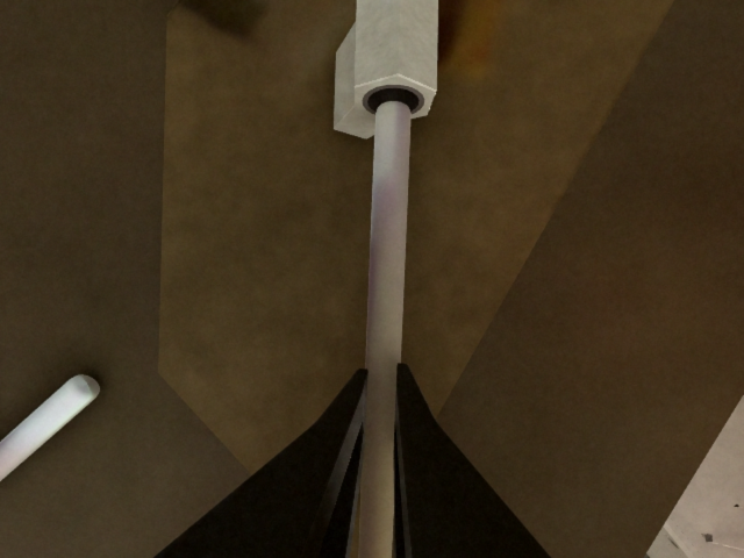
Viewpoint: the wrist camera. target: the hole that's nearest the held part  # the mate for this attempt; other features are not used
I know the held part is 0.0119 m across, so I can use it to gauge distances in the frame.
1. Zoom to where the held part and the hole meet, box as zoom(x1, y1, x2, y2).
zoom(340, 40, 520, 220)
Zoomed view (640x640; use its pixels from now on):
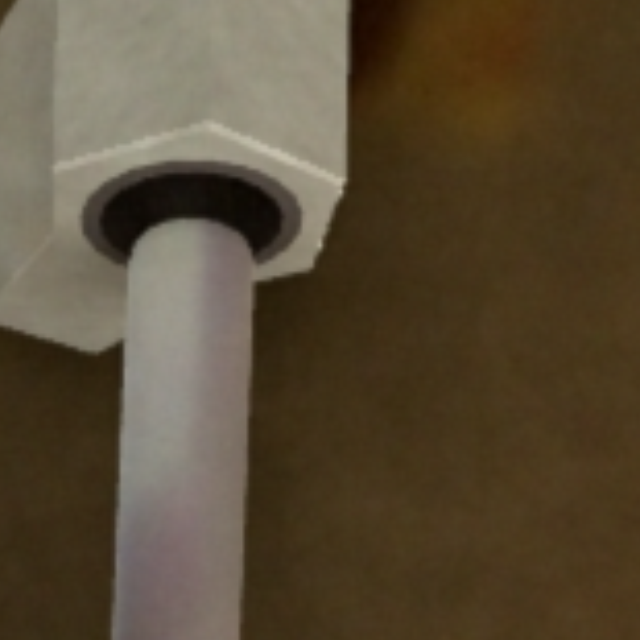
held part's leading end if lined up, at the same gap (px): (190, 228)
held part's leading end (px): (192, 246)
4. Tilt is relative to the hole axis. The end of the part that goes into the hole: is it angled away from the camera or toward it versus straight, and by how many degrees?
Away from the camera, 5°
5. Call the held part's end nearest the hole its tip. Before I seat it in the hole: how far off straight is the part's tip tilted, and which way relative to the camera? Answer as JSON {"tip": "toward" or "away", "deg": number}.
{"tip": "away", "deg": 5}
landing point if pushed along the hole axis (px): (192, 242)
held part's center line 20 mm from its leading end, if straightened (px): (187, 452)
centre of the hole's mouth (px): (190, 224)
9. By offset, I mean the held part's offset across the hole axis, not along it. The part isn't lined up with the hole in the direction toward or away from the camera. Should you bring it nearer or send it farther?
Nearer
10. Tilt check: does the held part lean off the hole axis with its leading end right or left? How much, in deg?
1° right
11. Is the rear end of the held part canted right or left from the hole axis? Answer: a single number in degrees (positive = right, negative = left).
-1
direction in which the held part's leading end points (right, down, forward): [0.05, -0.99, 0.14]
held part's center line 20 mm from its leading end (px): (184, 445)
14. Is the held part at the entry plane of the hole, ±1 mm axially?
yes
